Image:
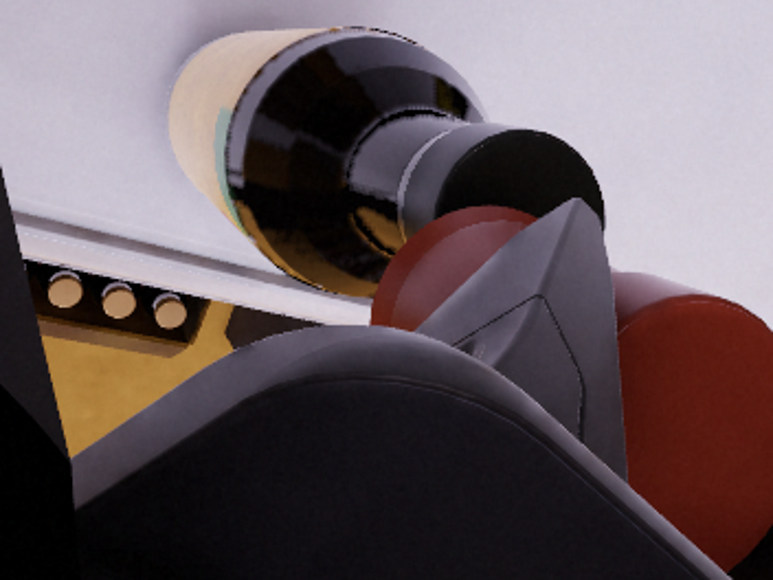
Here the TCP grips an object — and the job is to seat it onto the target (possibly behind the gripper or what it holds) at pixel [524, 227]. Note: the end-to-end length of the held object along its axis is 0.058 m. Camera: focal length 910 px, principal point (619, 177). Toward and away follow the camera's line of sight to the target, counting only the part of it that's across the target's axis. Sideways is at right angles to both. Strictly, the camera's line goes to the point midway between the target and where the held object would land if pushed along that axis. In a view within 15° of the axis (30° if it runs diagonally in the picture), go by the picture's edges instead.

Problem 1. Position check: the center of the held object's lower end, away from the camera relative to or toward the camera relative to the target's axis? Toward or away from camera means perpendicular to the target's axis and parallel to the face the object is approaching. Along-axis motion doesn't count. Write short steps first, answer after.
Leading end at (487, 325), target at (524, 227)
Gap along the axis ≈ 8.2 mm
Pushed straight on, it lands at (467, 311)
Its miss has a component of 8.7 px toward the camera
Scale that way ≈ 5.25 px/mm
Offset = 8.7 / 5.25 = 1.7 mm
Answer: toward

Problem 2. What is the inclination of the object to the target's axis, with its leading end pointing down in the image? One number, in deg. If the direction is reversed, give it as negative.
1

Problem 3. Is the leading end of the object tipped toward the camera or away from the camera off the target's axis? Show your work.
If it were straight, the object would be seen about 29° from end-on
It's seen about 26° from end-on
Its tail end leans 29 - 26 = 3° toward the camera, so its leading end points away from the camera
Answer: away

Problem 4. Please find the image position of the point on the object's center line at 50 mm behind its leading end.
(653, 432)

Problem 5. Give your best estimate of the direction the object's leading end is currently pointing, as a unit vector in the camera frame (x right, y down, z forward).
[-0.50, -0.10, 0.86]
